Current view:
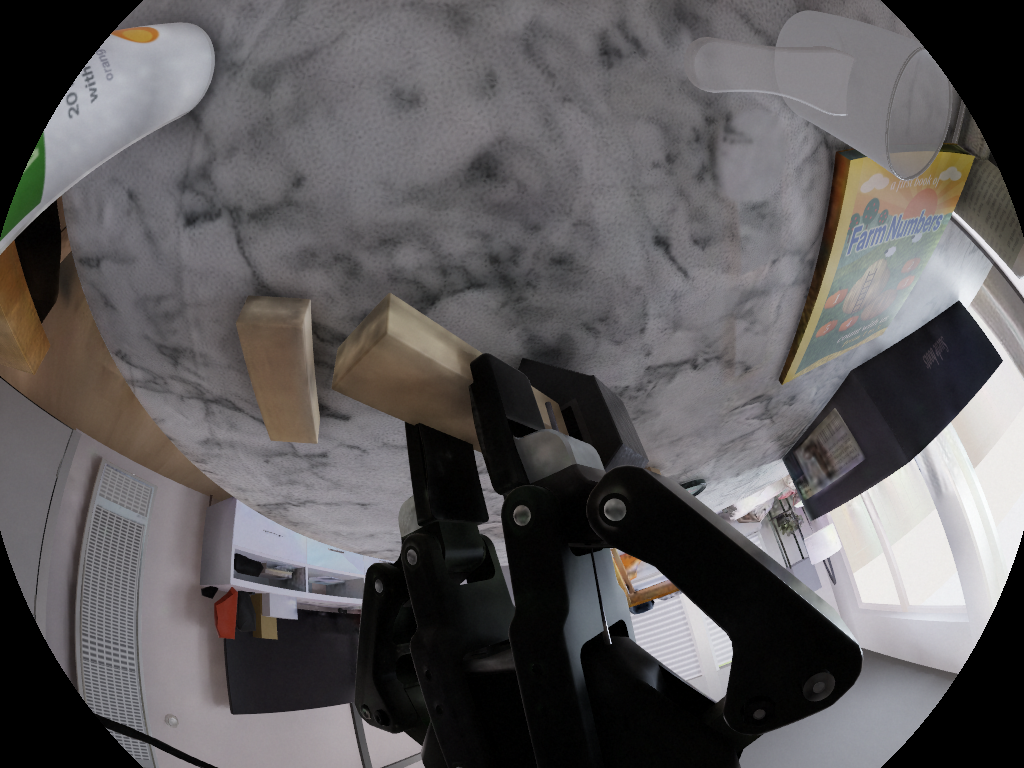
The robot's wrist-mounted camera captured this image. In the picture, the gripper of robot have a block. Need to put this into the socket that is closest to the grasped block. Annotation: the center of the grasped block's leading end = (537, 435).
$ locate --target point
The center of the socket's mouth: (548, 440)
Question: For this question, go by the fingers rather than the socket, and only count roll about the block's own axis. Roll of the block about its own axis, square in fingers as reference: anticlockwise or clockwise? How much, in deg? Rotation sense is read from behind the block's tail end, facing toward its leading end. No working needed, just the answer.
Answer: anticlockwise, 1.2°
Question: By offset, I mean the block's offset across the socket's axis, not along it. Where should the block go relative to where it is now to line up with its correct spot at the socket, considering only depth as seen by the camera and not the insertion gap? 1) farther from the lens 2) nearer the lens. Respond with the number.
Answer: 2
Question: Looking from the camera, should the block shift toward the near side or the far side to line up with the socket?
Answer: Near side
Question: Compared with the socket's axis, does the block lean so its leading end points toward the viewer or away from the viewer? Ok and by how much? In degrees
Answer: toward, 1.0°
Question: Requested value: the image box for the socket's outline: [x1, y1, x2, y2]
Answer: [516, 405, 584, 475]
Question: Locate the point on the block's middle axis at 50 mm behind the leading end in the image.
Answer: (434, 381)
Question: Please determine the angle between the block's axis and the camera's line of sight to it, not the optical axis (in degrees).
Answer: 39.5°
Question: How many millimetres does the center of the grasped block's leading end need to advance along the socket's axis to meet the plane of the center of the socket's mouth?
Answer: 3.5 mm
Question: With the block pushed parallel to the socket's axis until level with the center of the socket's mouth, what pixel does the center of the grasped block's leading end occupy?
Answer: (542, 437)
